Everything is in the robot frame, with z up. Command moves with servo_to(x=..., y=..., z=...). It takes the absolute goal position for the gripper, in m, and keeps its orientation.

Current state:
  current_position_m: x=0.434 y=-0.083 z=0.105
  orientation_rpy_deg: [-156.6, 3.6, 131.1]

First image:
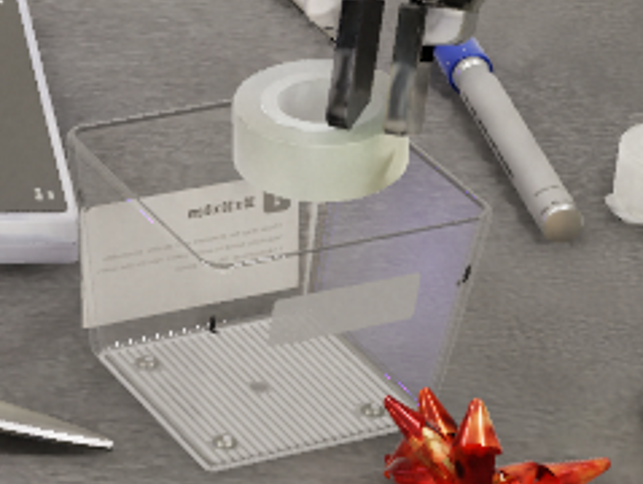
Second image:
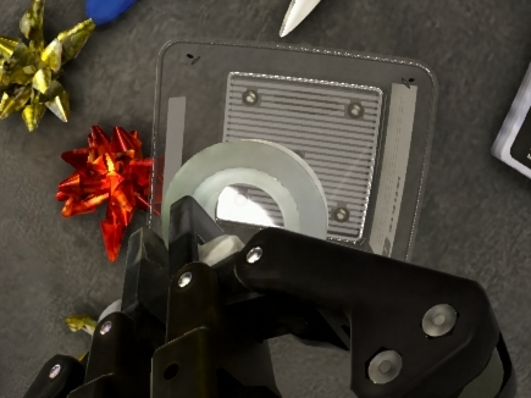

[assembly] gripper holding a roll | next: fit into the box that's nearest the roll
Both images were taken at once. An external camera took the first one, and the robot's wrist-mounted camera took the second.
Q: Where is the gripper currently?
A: x=0.434 y=-0.083 z=0.105
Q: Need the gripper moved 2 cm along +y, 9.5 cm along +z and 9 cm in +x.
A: servo_to(x=0.524, y=-0.063, z=0.200)
